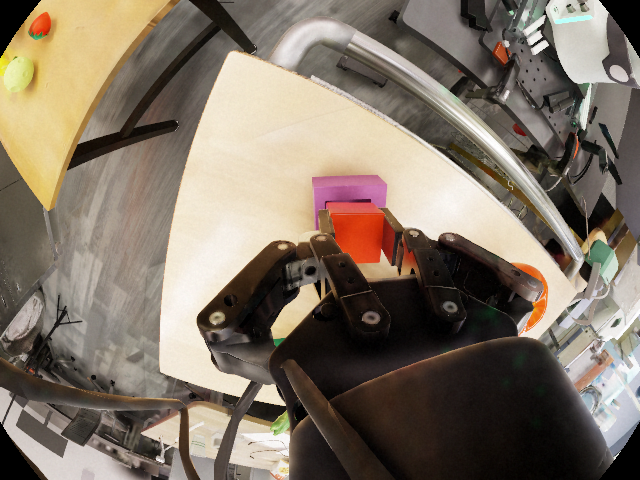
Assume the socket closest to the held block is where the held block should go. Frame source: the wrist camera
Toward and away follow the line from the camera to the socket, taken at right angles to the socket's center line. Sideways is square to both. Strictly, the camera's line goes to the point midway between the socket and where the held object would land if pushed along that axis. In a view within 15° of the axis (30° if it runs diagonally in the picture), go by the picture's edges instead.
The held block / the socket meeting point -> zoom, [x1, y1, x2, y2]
[310, 180, 410, 280]
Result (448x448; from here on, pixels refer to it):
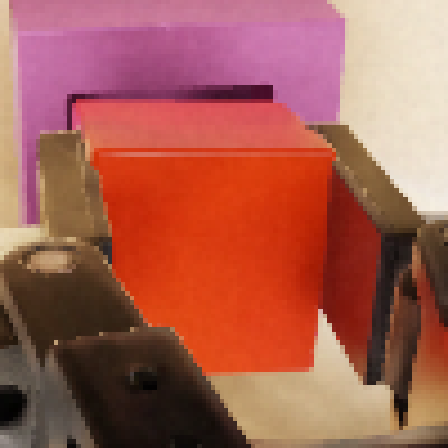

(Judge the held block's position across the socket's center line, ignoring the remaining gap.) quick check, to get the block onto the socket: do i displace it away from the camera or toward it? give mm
away from the camera, 2.4 mm

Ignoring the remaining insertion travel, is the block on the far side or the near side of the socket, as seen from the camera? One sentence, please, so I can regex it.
It is on the near side.

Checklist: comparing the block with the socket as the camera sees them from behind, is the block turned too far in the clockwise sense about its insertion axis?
Yes

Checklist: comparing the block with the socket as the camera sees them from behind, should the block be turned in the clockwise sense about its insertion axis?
No

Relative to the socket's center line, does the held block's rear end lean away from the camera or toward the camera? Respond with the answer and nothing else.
Toward

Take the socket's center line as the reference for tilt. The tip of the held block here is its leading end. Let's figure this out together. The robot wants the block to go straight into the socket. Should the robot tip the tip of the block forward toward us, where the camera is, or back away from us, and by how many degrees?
Forward toward us, 8 degrees.
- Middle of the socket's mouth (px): [170, 184]
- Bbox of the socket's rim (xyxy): [65, 84, 274, 279]
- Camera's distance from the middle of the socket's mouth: 18.7 cm
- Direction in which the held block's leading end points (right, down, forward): [-0.07, -0.38, 0.92]
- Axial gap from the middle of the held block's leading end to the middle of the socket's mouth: 11.0 mm
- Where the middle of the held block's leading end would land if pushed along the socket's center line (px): [163, 173]
